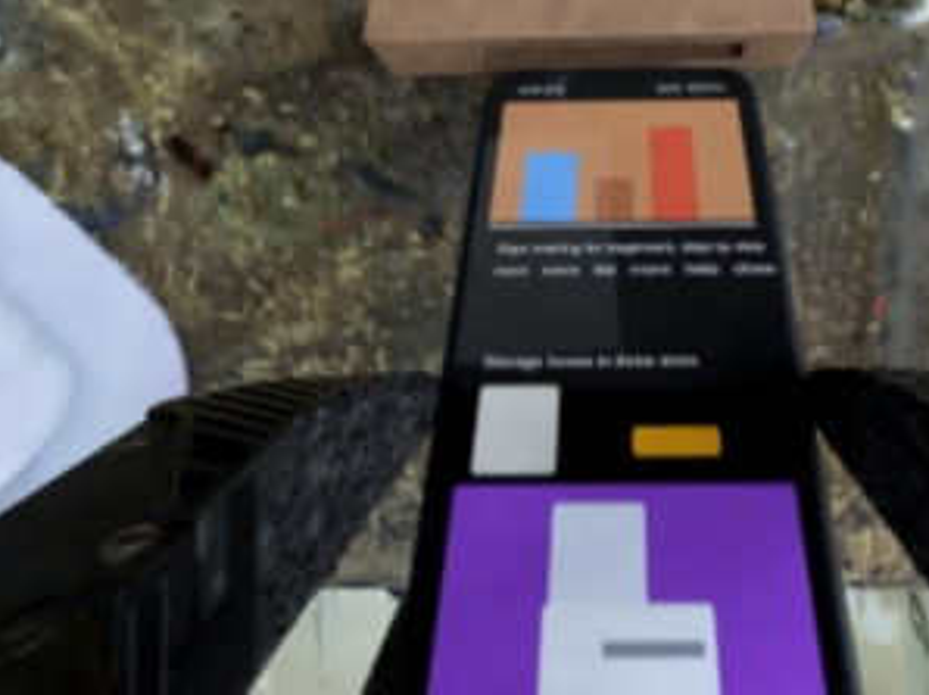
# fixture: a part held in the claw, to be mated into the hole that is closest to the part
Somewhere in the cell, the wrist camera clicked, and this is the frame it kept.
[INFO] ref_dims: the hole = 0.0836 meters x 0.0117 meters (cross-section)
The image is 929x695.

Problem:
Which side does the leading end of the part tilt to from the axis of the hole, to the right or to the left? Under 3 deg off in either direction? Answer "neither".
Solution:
neither
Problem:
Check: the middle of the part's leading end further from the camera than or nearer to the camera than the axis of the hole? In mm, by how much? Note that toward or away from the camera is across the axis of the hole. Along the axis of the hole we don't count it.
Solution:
Unclear from this view: somewhere between 3.0 mm nearer and 7.0 mm further. A closer look or another angle would help.
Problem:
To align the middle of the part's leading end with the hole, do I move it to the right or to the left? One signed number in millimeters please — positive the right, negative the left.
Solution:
-2.6
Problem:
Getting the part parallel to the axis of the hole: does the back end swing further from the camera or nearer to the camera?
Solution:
Further
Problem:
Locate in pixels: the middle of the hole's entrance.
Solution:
[611, 53]
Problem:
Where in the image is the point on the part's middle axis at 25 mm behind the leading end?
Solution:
[620, 144]
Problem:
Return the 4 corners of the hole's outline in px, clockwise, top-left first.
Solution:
[476, 48], [747, 42], [740, 59], [485, 64]
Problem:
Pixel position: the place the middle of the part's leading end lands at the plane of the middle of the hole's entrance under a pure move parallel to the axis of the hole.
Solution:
[619, 54]
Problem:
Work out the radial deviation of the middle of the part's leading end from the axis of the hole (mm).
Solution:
2.6 mm
